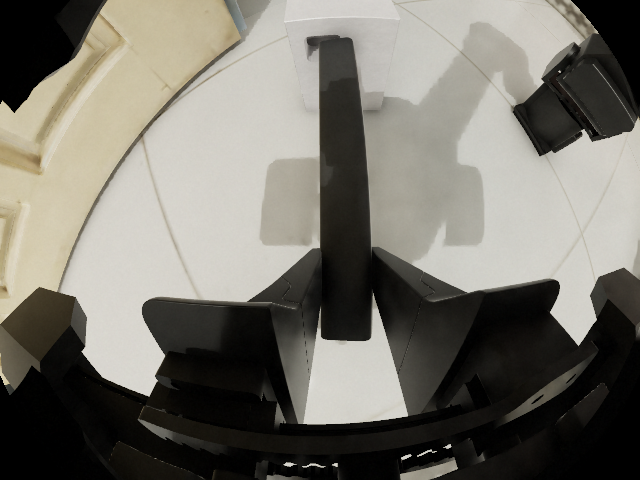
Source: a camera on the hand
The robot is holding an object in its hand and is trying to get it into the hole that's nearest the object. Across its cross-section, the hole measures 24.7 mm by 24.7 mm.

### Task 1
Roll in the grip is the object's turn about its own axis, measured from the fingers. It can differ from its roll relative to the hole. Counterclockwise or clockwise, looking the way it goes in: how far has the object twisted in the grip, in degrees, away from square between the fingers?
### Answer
counterclockwise, 12.9 degrees
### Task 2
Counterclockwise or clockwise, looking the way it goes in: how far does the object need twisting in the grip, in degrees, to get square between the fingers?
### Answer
clockwise, 12.9 degrees
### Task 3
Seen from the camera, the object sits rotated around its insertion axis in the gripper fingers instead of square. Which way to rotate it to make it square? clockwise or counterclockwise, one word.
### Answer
clockwise
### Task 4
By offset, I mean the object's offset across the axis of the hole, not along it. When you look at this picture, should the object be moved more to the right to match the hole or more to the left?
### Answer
left
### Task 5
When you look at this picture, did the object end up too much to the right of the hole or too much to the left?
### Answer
right
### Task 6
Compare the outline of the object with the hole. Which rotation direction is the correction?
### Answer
Clockwise
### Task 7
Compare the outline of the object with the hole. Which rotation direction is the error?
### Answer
Counterclockwise
